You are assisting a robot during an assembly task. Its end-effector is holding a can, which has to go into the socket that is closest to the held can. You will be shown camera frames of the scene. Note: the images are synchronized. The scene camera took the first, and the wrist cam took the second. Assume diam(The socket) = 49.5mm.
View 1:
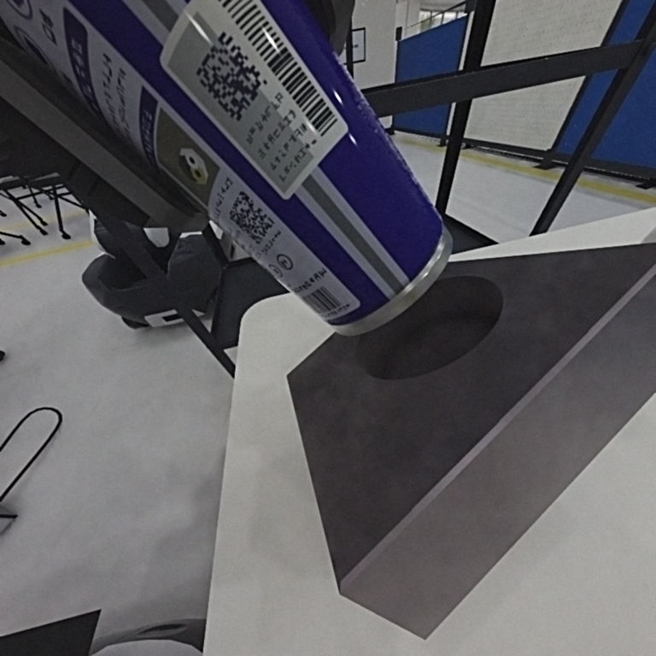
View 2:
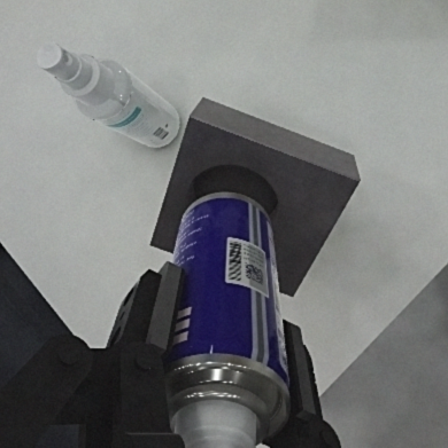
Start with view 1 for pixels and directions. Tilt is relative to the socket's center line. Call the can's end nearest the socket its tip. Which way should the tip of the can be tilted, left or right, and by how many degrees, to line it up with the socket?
Left, 6 degrees
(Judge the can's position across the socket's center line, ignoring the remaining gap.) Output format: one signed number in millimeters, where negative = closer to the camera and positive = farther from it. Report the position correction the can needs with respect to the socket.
-1.6
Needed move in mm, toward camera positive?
1.6 mm
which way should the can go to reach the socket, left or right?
right
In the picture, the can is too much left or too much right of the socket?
Too much left
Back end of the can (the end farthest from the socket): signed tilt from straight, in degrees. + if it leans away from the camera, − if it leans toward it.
-4°
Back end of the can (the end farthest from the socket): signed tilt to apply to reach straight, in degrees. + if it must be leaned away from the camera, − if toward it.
4°
